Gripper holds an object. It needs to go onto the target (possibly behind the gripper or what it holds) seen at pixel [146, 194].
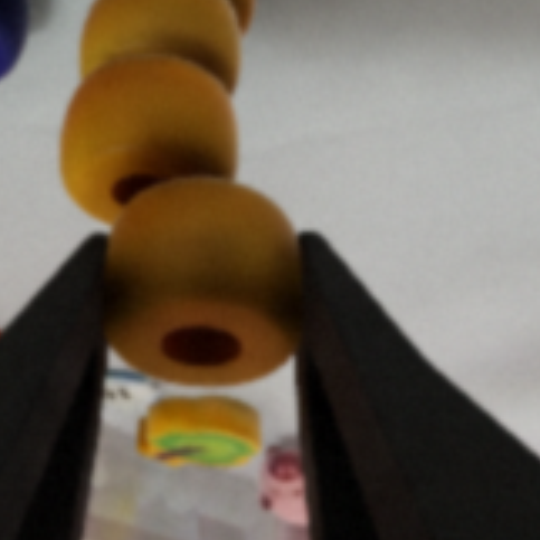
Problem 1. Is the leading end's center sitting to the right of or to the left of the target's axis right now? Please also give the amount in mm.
right, 9.0 mm

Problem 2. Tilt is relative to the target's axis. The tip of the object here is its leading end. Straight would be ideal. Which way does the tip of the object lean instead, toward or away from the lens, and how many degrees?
Away from the lens, 5°
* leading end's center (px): (204, 224)
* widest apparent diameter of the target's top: 164 px
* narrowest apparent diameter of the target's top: 89 px
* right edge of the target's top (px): (228, 198)
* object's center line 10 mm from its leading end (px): (202, 287)
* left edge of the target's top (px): (63, 190)
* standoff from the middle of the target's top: 3.7 mm
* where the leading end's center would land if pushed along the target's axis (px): (204, 202)
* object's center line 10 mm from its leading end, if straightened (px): (203, 289)
